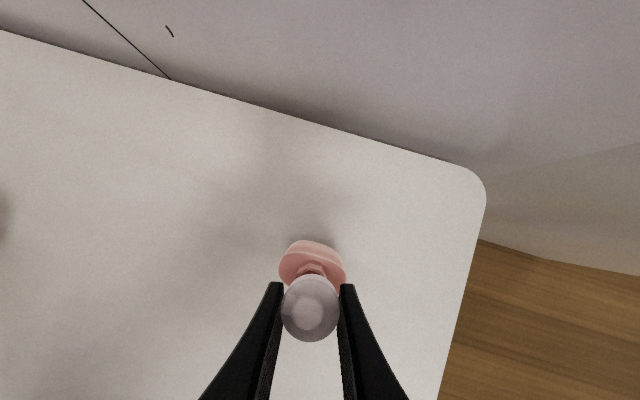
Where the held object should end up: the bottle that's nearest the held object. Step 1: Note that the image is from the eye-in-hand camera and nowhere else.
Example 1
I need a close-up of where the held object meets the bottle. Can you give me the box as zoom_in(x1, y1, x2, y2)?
zoom_in(270, 260, 370, 360)
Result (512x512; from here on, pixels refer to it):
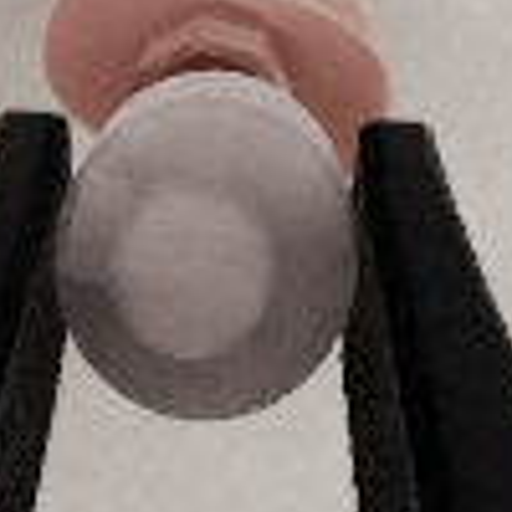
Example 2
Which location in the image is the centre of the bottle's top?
(206, 127)
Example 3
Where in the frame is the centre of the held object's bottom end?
(212, 207)
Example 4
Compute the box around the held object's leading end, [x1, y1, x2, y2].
[78, 68, 346, 350]
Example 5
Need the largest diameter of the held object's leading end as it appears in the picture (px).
284 px
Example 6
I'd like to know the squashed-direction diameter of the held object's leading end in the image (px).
268 px
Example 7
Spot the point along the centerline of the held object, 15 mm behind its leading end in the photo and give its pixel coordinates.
(204, 262)
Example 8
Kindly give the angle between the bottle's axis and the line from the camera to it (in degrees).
16.6°
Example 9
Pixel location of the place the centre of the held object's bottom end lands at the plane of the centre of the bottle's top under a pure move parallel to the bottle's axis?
(220, 132)
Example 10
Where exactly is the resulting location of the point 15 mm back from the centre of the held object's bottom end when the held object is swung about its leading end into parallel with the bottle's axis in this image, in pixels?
(204, 276)
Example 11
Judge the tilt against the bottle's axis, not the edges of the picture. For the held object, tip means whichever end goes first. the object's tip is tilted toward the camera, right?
no
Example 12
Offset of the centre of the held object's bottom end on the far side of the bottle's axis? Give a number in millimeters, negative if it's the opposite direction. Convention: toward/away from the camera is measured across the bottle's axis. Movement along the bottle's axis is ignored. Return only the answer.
+0.3
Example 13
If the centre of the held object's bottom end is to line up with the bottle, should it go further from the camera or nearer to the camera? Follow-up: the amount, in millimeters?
nearer, 0.3 mm
